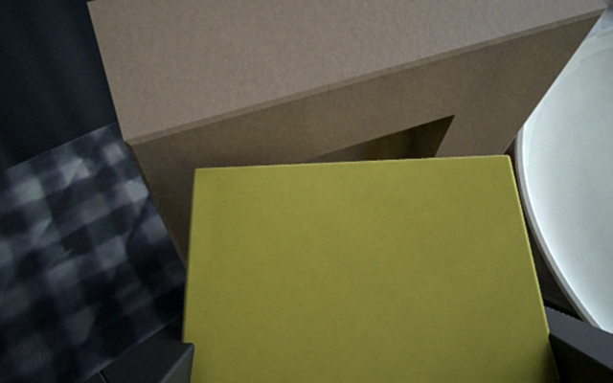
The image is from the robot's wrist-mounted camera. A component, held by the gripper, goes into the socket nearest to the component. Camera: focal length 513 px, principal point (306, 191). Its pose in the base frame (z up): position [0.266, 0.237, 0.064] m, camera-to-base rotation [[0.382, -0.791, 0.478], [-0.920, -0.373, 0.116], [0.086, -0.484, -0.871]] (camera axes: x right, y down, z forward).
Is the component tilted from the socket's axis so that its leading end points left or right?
right

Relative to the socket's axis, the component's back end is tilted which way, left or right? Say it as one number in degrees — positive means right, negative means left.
-19

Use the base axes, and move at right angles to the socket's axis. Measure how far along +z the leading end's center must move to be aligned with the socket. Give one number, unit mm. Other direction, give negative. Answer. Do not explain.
-17

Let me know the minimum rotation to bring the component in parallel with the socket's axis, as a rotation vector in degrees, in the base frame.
[-3, 3, 19]

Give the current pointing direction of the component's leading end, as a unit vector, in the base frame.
[0.91, 0.42, 0.07]

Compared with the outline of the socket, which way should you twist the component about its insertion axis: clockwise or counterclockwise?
Twist it clockwise.

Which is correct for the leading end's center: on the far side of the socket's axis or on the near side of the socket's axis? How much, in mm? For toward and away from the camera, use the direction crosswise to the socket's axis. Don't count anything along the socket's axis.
near side, 17 mm

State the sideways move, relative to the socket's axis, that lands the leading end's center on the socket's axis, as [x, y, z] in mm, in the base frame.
[2.1, -2.2, -17.3]
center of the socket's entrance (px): (329, 208)
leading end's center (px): (344, 220)
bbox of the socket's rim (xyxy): [212, 113, 456, 279]
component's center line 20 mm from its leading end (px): (350, 304)
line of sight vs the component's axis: 69 deg
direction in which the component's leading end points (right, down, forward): [-0.03, -0.91, 0.42]
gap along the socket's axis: 11 mm
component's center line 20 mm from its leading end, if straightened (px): (380, 297)
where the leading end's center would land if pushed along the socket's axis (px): (326, 180)
